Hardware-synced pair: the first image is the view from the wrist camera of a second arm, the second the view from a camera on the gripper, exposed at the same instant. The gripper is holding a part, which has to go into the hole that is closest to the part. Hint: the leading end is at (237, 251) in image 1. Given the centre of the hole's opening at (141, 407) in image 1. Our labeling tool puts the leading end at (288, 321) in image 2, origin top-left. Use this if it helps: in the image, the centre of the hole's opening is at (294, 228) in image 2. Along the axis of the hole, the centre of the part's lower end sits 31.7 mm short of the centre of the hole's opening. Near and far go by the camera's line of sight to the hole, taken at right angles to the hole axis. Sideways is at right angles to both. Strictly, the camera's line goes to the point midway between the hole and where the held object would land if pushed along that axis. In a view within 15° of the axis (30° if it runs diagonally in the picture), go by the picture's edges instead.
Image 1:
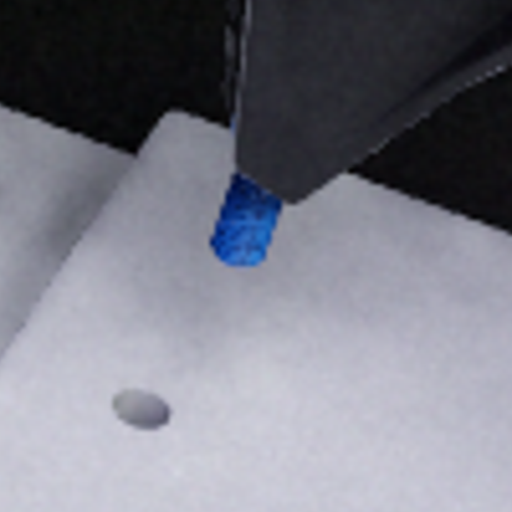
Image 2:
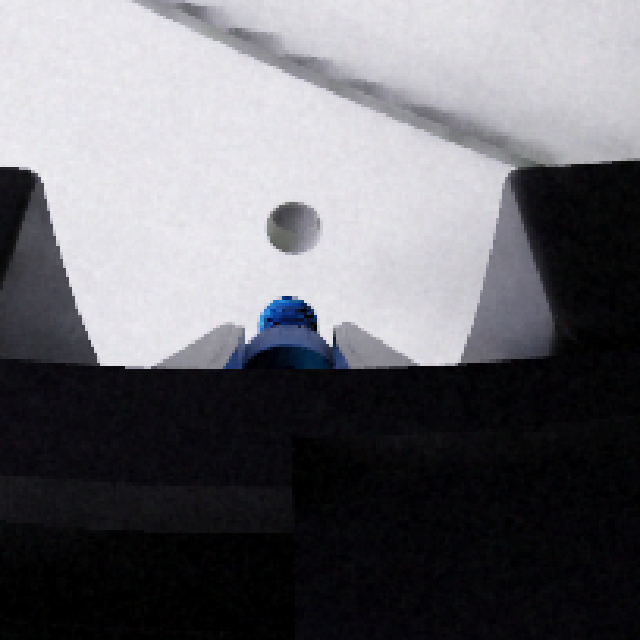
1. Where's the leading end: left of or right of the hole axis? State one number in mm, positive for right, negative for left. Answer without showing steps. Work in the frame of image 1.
5.0

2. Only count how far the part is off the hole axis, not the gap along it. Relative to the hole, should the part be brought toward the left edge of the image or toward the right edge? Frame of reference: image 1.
It should be brought toward the left edge.

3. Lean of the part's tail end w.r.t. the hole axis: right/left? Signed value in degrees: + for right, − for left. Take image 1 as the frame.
-2

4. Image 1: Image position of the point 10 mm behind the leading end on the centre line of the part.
(255, 195)

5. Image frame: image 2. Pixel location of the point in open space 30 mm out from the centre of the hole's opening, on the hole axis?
(291, 285)

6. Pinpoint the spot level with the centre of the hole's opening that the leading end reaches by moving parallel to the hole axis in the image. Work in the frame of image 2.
(291, 257)

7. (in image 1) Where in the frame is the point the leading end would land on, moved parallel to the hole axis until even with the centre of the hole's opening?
(174, 413)

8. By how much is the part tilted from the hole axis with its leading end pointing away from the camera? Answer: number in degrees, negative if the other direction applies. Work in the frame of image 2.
2
